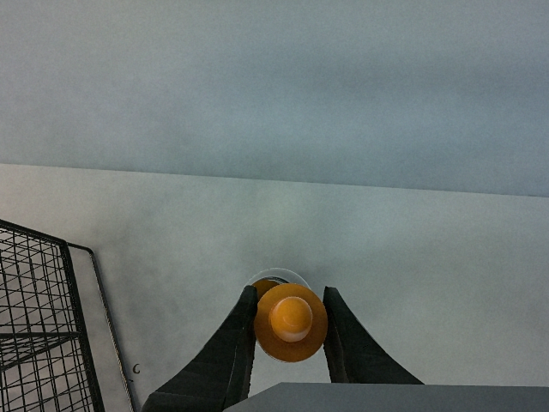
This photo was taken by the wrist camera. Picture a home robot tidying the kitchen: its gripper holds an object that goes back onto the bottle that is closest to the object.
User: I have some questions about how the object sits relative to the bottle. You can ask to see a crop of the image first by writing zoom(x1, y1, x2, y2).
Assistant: zoom(200, 212, 400, 412)
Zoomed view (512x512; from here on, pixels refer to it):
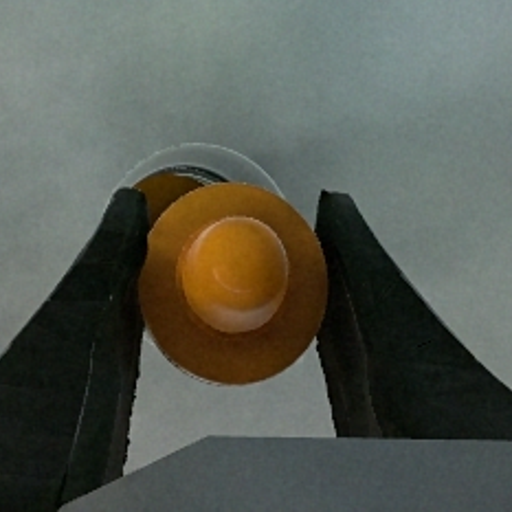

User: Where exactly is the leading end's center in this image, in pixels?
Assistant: (228, 286)

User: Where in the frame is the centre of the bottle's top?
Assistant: (168, 241)

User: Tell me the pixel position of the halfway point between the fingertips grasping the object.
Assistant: (229, 230)

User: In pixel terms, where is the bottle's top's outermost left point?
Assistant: (102, 241)

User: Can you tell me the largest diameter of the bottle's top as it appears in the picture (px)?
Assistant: 139 px

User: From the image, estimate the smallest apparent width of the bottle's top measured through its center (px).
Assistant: 130 px

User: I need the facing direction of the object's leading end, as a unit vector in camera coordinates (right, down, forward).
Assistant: [0.00, 0.42, 0.91]

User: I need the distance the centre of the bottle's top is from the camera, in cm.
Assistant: 15.7 cm

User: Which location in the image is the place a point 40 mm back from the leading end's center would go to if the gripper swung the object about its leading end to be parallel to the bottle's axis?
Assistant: (216, 299)

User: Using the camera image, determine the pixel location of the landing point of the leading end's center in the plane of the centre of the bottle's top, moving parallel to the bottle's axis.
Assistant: (230, 285)

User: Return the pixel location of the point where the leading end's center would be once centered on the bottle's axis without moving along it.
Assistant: (163, 240)

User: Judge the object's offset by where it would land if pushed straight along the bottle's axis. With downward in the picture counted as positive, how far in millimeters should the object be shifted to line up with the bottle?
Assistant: -7.8 mm

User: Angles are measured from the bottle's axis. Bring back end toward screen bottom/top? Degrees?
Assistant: Toward screen bottom, 5.6°

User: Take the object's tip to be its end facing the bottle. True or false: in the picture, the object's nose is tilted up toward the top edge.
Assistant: False
